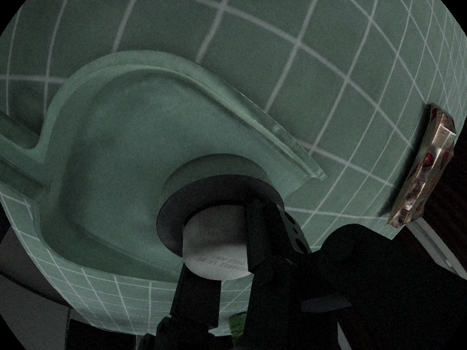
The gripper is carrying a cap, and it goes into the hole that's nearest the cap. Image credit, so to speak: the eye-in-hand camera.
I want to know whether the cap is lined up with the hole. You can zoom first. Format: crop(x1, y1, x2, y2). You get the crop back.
crop(140, 160, 280, 300)
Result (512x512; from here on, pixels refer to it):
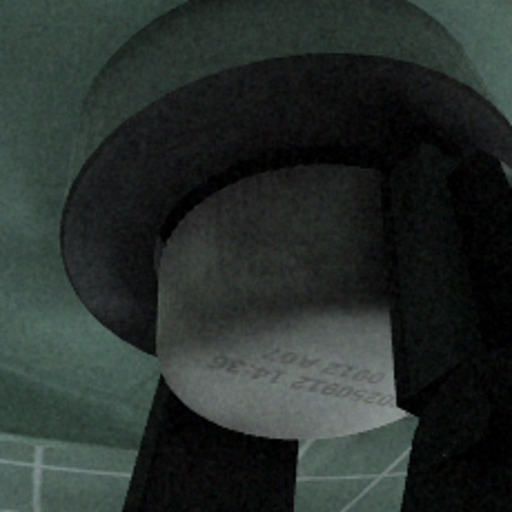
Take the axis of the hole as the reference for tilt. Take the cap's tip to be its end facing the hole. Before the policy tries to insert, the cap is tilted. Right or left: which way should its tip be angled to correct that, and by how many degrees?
Left, 3 degrees
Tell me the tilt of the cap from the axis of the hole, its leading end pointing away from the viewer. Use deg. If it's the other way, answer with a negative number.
3
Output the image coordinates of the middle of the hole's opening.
(305, 257)
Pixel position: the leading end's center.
(310, 275)
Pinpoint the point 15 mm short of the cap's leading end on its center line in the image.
(323, 363)
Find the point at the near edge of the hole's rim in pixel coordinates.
(281, 149)
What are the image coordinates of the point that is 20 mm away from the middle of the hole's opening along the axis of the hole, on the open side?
(332, 376)
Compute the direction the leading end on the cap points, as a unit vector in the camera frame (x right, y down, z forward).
[-0.14, -0.51, 0.85]
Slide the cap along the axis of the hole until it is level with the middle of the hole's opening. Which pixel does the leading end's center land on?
(305, 256)
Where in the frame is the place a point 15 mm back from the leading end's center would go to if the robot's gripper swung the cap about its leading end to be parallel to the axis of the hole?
(331, 366)
